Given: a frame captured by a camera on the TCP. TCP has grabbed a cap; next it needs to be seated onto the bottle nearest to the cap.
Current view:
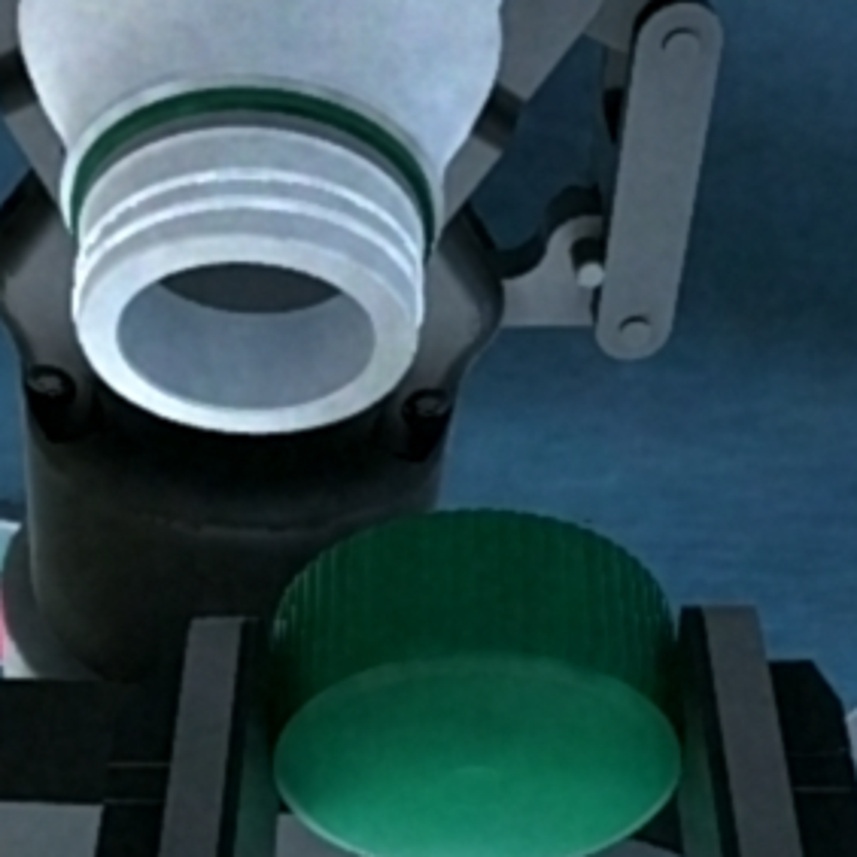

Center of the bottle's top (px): [247, 344]
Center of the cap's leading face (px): [471, 641]
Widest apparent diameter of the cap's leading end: 400 px
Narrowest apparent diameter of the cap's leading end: 244 px
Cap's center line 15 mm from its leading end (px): [474, 760]
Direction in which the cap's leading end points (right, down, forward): [0.03, -0.78, 0.63]
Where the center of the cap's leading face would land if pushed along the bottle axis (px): [466, 451]
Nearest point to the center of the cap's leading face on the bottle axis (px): [238, 548]
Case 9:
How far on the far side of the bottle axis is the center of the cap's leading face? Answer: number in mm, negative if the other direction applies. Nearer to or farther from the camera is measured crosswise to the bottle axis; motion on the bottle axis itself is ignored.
+20.5
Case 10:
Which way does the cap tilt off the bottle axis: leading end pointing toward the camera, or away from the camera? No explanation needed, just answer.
Away
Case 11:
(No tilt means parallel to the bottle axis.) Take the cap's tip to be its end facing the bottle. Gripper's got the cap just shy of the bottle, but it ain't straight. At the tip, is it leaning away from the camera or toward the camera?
Away
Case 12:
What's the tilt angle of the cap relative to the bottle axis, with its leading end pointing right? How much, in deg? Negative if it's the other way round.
+1
